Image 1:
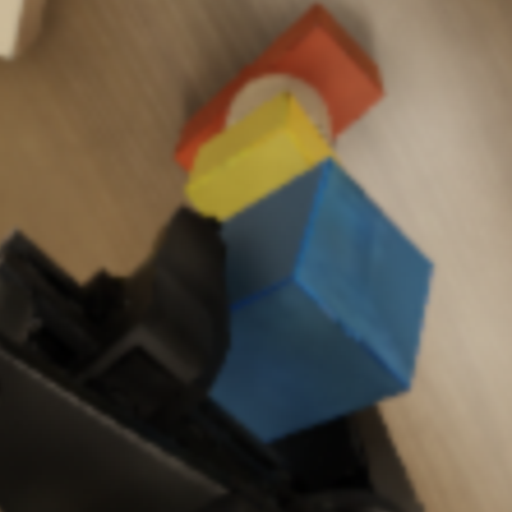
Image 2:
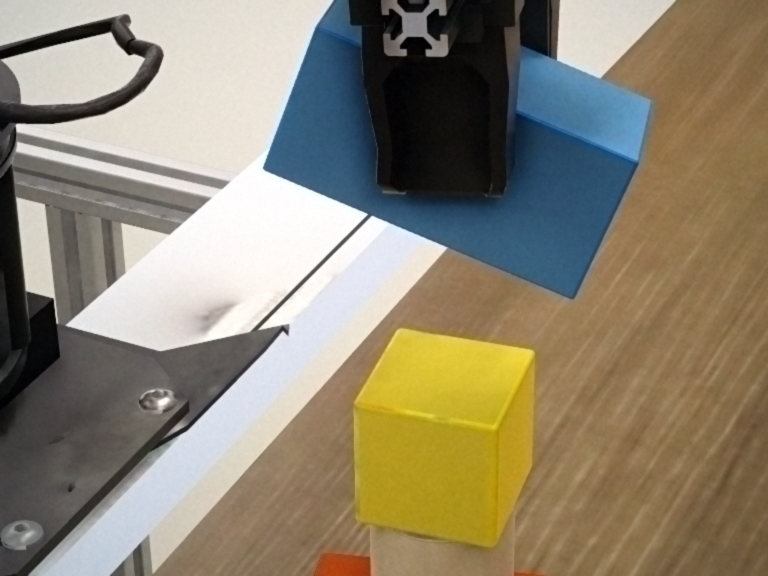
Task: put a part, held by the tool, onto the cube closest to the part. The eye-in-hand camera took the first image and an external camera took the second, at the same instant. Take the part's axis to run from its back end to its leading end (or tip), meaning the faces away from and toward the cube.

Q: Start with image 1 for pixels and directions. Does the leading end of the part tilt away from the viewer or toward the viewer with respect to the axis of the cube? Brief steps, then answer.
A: If it were straight, the part would be seen about 28° from end-on
It's seen about 47° from end-on
Its back end leans 47 - 28 = 19° away from the viewer, so its leading end points toward the viewer
So: Toward
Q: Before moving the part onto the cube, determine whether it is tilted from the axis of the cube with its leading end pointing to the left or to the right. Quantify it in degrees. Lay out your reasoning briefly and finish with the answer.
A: Leading end at (265, 274)
20 mm back along its center line: (237, 349)
If it were straight, that would be at (259, 327)
The difference has a component of 19.0 px to the left
At about 5.56 px/mm, that's 19.0 / 5.56 = 3.4 mm
Its back end leans asin(3.4 / 20) = 10° that way, so its leading end points to the right
So: Right, 10°
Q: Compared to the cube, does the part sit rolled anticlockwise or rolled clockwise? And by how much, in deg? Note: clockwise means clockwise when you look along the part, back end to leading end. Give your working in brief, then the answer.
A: Across its leading end, its midline runs from (212, 225) to (314, 321)
Matched to the cube, that would run from (217, 222) to (308, 323)
So it's rolled about 5° anticlockwise
So: Anticlockwise, 5°
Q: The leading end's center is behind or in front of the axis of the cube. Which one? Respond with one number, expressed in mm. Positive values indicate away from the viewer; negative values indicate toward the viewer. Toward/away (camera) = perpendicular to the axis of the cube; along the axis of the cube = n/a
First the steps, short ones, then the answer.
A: Image 1: leading end at (265, 274), cube at (268, 206)
Image 2: leading end at (432, 202), cube at (446, 375)
Let g be the gap along the axis, d the offset away from image 1's camera, and s the offset to the right in image 1
s ≈ 1.0 mm
In image 1 it looks 13.5 mm out along the axis: 0.4 g + 0.91 d - 0.01 s = 13.5
In image 2 it looks 32.2 mm out along the axis: 0.83 g + 0.3 d + 0.47 s = 32.2
Solving: g = 39.1 mm, d = -2.3 mm
So: -2.3
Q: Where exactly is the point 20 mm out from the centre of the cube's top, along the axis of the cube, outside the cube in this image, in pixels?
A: (263, 243)
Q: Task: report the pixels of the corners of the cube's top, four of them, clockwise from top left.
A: (180, 191), (283, 122), (355, 220), (253, 283)
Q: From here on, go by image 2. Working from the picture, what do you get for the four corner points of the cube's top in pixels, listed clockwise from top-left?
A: (396, 325), (538, 348), (500, 430), (350, 404)
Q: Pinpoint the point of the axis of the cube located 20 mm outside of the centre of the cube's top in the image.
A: (446, 288)
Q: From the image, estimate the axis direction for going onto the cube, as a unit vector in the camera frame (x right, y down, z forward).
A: [0.01, 0.85, 0.52]
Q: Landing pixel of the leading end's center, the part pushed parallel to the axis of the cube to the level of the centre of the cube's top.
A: (432, 377)
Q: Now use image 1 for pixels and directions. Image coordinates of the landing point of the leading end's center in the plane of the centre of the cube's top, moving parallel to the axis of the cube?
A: (273, 196)
